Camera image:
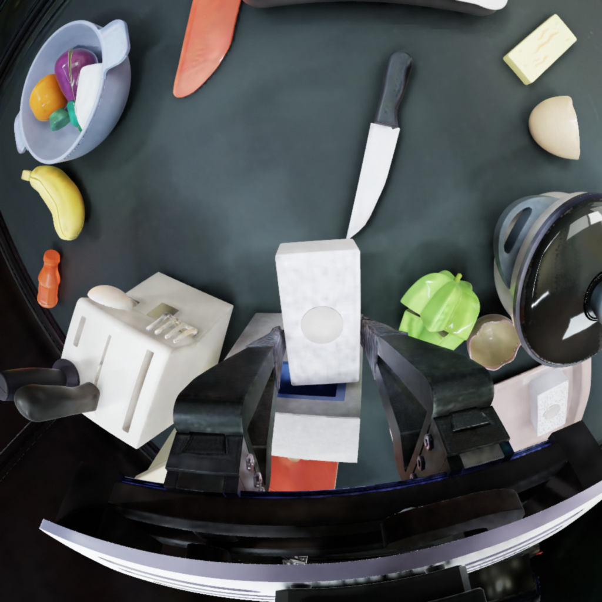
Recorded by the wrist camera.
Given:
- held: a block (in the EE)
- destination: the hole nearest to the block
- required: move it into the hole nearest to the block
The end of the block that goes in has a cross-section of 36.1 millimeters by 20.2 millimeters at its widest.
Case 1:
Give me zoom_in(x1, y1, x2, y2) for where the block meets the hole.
zoom_in(180, 200, 440, 460)
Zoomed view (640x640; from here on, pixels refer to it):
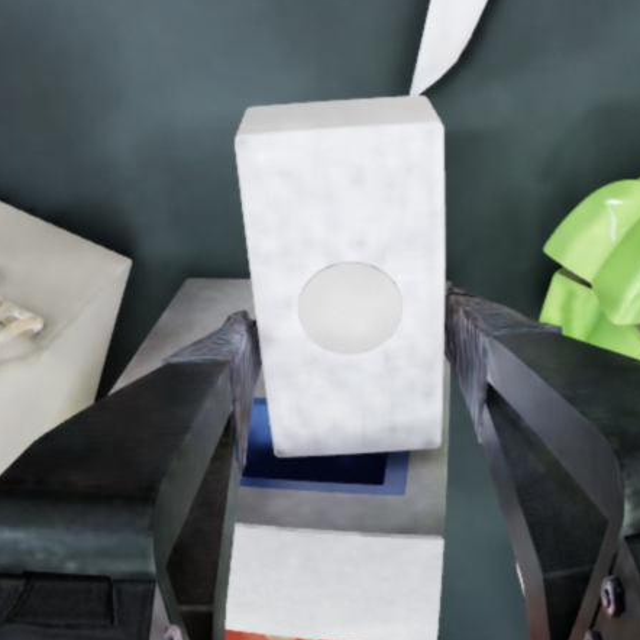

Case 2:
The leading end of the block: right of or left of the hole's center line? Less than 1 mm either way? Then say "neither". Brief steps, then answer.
Leading end at (356, 425), hole at (296, 441)
Gap along the axis ≈ 2.2 mm
Pushed straight in, it lands at (357, 433)
Its miss has a component of 61.2 px right
Scale that way ≈ 4.42 px/mm
Offset = 61.2 / 4.42 = 13.8 mm
So: Right

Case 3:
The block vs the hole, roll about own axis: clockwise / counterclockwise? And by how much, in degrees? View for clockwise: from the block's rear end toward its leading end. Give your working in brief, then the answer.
Across its leading end, its midline runs from (276, 429) to (436, 420)
Matched to the hole, that would run from (278, 421) to (436, 427)
So it's rolled about 9° counterclockwise
So: Counterclockwise, 9 degrees

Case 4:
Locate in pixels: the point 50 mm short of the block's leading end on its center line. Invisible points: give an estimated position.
(344, 220)

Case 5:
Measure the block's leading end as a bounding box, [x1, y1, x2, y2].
[274, 394, 441, 458]

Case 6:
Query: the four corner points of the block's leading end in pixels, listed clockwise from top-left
(279, 403), (430, 394), (441, 448), (274, 458)

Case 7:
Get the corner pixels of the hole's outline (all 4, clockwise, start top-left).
(223, 402), (393, 410), (383, 485), (191, 472)

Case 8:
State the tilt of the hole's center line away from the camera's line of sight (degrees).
51 degrees

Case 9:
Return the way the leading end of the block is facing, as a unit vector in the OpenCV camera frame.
[0.08, 0.90, 0.42]

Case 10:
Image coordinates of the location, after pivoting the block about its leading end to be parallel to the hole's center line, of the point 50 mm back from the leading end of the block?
(344, 220)
